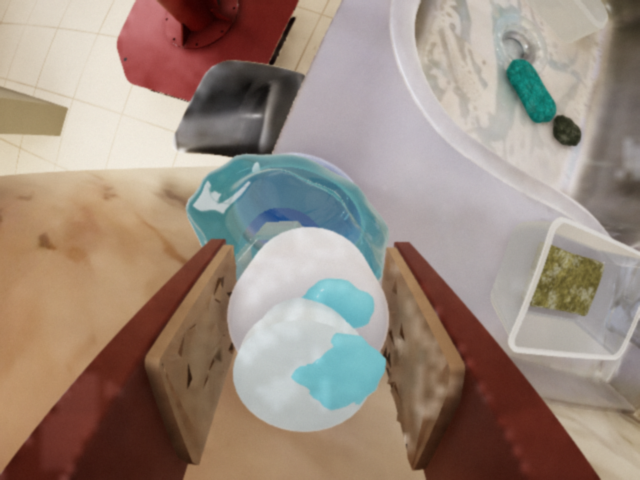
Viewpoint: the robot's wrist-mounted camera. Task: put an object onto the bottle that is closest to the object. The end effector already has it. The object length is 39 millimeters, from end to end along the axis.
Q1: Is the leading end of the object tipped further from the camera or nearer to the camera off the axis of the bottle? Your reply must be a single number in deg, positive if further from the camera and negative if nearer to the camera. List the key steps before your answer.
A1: Leading end at (309, 290)
30 mm back along its center line: (306, 352)
If it were straight, that would be at (305, 358)
The difference has a component of 6.4 px nearer to the camera
At about 5.21 px/mm, that's 6.4 / 5.21 = 1.2 mm
Its rear end leans asin(1.2 / 30) = 2° that way, so its leading end points further from the camera
Answer: 2
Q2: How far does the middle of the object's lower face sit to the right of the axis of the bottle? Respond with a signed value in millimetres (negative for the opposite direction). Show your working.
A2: Leading end at (309, 290), bottle at (276, 278)
Gap along the axis ≈ 7.0 mm
Pushed straight on, it lands at (310, 280)
Its miss has a component of 33.7 px to the right
Scale that way ≈ 3.79 px/mm
Offset = 33.7 / 3.79 = 8.9 mm
Answer: 8.9
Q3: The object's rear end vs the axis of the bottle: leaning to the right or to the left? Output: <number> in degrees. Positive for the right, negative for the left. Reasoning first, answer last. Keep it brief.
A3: Leading end at (309, 290)
30 mm back along its center line: (306, 352)
If it were straight, that would be at (305, 358)
The difference has a component of 0.0 px to the right
At about 6.29 px/mm, that's 0.0 / 6.29 = 0.0 mm
Its rear end leans asin(0.0 / 30) = 0° that way
Answer: 0
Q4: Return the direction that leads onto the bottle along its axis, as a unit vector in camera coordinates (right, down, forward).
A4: [-0.01, -0.22, 0.98]
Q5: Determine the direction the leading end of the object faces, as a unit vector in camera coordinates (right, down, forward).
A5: [-0.02, -0.18, 0.98]
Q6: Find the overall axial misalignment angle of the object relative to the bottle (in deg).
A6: 2
